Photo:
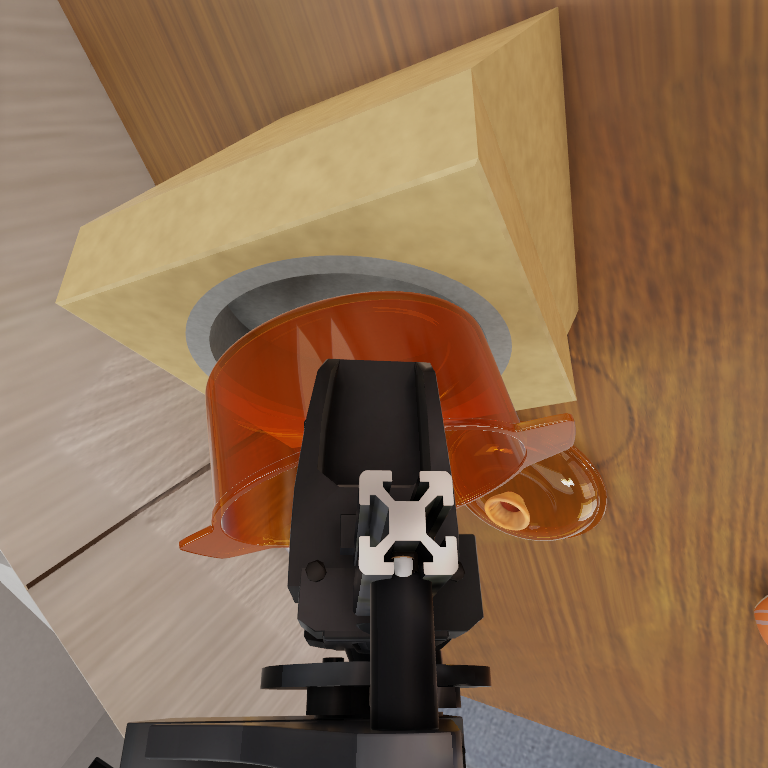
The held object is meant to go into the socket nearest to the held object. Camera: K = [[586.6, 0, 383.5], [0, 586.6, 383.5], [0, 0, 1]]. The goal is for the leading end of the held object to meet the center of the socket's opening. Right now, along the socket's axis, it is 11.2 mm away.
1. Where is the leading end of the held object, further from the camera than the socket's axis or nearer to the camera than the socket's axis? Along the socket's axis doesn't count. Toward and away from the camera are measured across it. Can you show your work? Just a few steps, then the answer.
Leading end at (347, 371), socket at (350, 359)
Gap along the axis ≈ 11.2 mm
Pushed straight in, it lands at (349, 339)
Its miss has a component of 20.2 px nearer to the camera
Scale that way ≈ 1.66 px/mm
Offset = 20.2 / 1.66 = 12.2 mm
Answer: nearer
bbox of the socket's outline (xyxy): [210, 274, 489, 415]
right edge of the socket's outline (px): (485, 366)
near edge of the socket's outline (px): (355, 273)
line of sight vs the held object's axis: 62°
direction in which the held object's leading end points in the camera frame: [-0.24, -0.87, 0.44]
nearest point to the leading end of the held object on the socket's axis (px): (348, 390)
